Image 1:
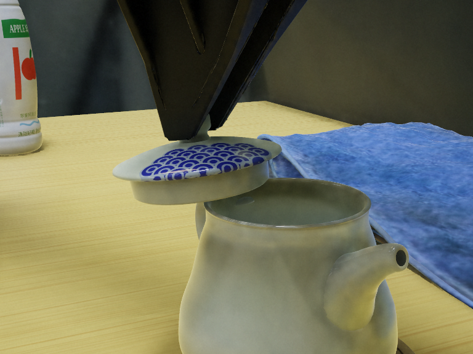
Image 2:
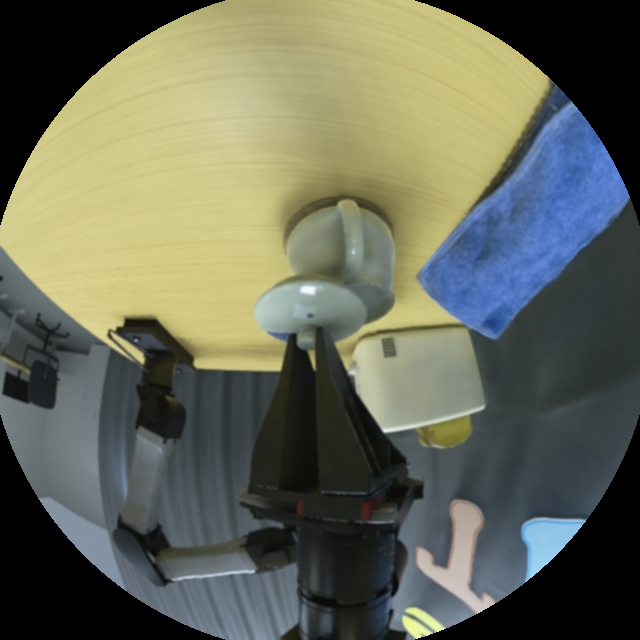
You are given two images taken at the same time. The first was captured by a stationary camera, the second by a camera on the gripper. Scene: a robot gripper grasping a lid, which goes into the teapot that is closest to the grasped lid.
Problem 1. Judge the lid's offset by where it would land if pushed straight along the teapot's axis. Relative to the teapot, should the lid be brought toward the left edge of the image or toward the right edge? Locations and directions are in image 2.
It should be brought toward the right edge.
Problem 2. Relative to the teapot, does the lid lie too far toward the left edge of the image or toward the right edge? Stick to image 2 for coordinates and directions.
It lies too far toward the left edge.
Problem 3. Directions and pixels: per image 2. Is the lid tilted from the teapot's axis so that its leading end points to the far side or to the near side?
Far side
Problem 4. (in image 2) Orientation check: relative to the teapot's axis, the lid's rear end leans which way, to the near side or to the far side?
Near side
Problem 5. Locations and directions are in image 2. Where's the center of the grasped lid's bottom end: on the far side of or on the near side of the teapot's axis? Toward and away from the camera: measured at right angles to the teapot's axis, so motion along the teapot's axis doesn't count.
Near side
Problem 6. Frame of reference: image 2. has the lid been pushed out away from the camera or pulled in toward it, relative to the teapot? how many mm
pulled in toward the camera, 20.9 mm
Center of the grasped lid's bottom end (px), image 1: [201, 187]
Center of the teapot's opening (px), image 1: [286, 198]
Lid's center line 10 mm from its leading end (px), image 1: [197, 161]
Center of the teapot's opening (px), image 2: [349, 309]
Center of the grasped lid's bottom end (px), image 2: [310, 303]
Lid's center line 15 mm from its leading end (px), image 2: [310, 324]
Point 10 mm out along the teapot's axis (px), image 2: [351, 322]
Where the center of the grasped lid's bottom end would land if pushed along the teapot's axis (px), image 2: [310, 296]
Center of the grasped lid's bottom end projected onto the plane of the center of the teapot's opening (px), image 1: [202, 198]
